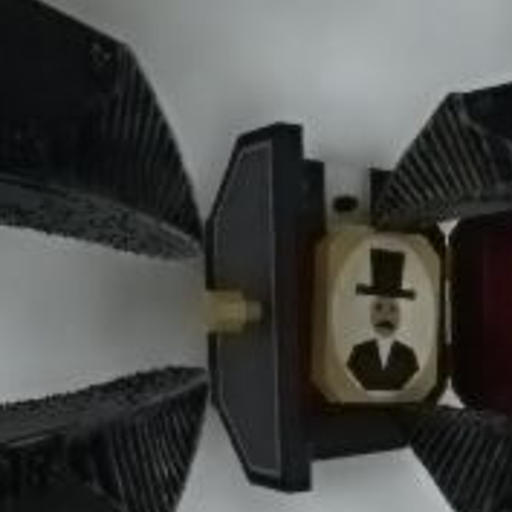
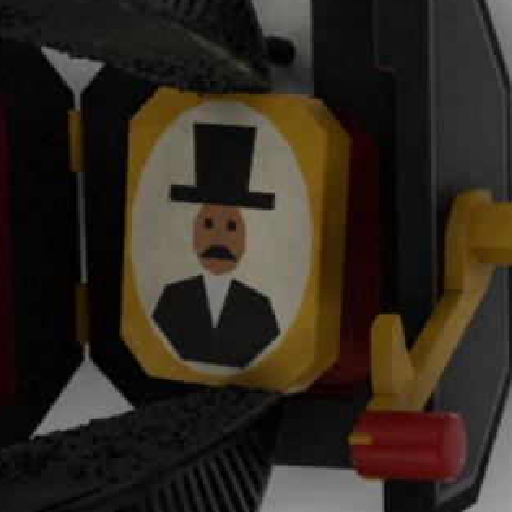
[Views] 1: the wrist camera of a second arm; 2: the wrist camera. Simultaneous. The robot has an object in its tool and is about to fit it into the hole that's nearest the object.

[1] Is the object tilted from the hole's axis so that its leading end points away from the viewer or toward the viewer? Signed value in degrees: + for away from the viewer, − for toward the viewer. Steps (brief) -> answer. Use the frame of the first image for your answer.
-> If it were straight, the object would be seen about 39° from end-on
It's seen about 34° from end-on
Its rear end leans 39 - 34 = 5° toward the viewer, so its leading end points away from the viewer
So: 5
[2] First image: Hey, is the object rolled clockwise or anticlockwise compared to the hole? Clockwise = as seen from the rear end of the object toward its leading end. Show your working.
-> Across its leading end, its midline runs from (368, 402) to (374, 232)
Matched to the hole, that would run from (373, 402) to (368, 231)
So it's rolled about 5° clockwise
So: Clockwise
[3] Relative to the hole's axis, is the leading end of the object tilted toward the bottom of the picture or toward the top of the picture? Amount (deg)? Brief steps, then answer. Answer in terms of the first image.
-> Leading end at (371, 317)
10 mm back along its center line: (392, 316)
If it were straight, that would be at (394, 317)
The difference has a component of 0.7 px toward the top of the picture
At about 3.64 px/mm, that's 0.7 / 3.64 = 0.2 mm
Its rear end leans asin(0.2 / 10) = 1° that way, so its leading end points toward the bottom of the picture
So: Down, 1°
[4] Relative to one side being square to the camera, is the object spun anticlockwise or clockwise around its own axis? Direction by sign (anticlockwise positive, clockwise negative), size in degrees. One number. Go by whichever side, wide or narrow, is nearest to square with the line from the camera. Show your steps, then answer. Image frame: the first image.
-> Across its leading end, its midline runs from (368, 402) to (374, 232)
Square to the camera, that would run from (376, 401) to (366, 231)
So it's rolled about 6° clockwise
So: -6
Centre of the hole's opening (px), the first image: (352, 326)
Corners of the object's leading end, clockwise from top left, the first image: (315, 223), (427, 241), (421, 403), (309, 401)
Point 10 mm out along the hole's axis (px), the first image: (374, 326)
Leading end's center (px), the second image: (247, 239)
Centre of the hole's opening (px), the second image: (272, 252)
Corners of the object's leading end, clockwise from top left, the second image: (159, 89), (355, 101), (337, 394), (147, 367)
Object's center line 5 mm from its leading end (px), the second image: (227, 239)
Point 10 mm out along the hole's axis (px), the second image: (239, 254)
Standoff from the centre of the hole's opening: 8.2 mm
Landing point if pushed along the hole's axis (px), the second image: (274, 238)
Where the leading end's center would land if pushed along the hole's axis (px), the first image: (353, 317)
